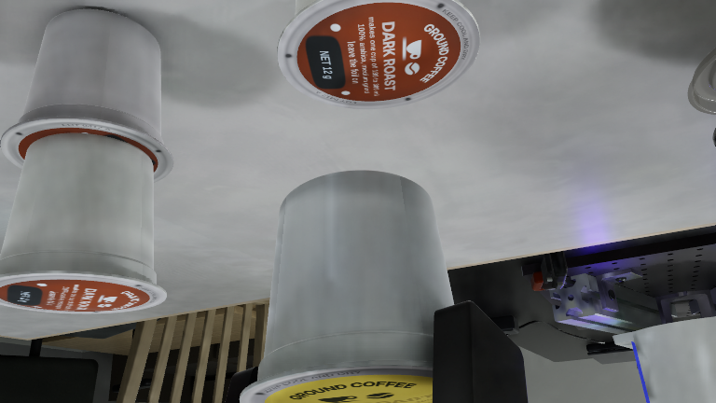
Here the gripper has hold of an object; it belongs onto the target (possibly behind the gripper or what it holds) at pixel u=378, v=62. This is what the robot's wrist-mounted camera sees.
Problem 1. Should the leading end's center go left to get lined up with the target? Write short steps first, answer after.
Leading end at (356, 210), target at (378, 62)
Gap along the axis ≈ 35.5 mm
Pushed straight on, it lands at (348, 85)
Its miss has a component of 31.3 px left
Scale that way ≈ 3.89 px/mm
Offset = 31.3 / 3.89 = 8.0 mm
Answer: no

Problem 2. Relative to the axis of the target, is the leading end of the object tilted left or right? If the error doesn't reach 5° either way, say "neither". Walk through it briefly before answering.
Leading end at (356, 210)
30 mm back along its center line: (362, 330)
If it were straight, that would be at (364, 336)
The difference has a component of 0.6 px left
At about 4.55 px/mm, that's 0.6 / 4.55 = 0.1 mm
Its tail end leans asin(0.1 / 30) = 0° that way
Answer: neither

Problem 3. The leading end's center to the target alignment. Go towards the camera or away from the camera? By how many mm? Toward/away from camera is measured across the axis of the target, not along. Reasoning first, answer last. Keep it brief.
Leading end at (356, 210), target at (378, 62)
Gap along the axis ≈ 35.5 mm
Pushed straight on, it lands at (348, 85)
Its miss has a component of 20.4 px away from the camera
Scale that way ≈ 2.22 px/mm
Offset = 20.4 / 2.22 = 9.2 mm
Answer: towards, 9.2 mm

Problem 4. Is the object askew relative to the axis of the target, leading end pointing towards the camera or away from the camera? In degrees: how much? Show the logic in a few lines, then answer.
Leading end at (356, 210)
30 mm back along its center line: (362, 330)
If it were straight, that would be at (364, 336)
The difference has a component of 3.7 px towards the camera
At about 0.76 px/mm, that's 3.7 / 0.76 = 4.9 mm
Its tail end leans asin(4.9 / 30) = 9° that way, so its leading end points away from the camera
Answer: away, 9°

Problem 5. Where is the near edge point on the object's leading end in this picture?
(351, 167)

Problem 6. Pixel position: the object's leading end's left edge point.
(280, 216)
